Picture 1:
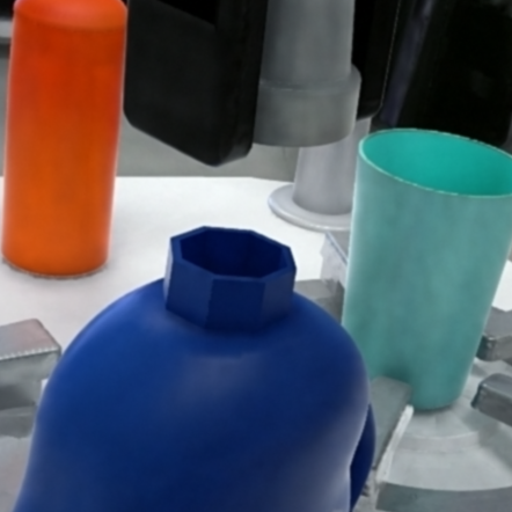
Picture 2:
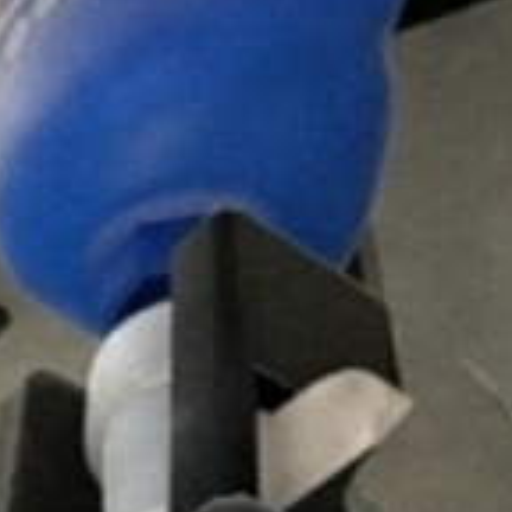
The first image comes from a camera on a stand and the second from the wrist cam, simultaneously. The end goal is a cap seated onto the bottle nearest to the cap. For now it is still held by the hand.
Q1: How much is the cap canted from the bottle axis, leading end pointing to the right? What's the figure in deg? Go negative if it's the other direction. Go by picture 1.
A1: 2
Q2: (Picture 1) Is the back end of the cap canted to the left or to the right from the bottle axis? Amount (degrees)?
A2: Left, 2°
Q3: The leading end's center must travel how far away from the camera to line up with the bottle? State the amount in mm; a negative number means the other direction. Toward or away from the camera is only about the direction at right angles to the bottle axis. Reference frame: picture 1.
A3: -8.7
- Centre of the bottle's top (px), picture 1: (233, 252)
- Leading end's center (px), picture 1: (272, 118)
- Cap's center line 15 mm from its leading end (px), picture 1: (284, 24)
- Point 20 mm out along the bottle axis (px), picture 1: (252, 129)
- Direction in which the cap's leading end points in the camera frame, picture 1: [-0.17, 0.93, 0.34]
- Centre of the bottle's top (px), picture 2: (187, 326)
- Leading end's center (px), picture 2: (216, 387)
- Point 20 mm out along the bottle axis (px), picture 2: (191, 454)
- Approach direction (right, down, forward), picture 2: [-0.06, -0.70, 0.71]
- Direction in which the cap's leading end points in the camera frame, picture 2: [-0.03, -0.71, 0.71]
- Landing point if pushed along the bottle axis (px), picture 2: (210, 266)
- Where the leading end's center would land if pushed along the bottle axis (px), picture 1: (254, 232)
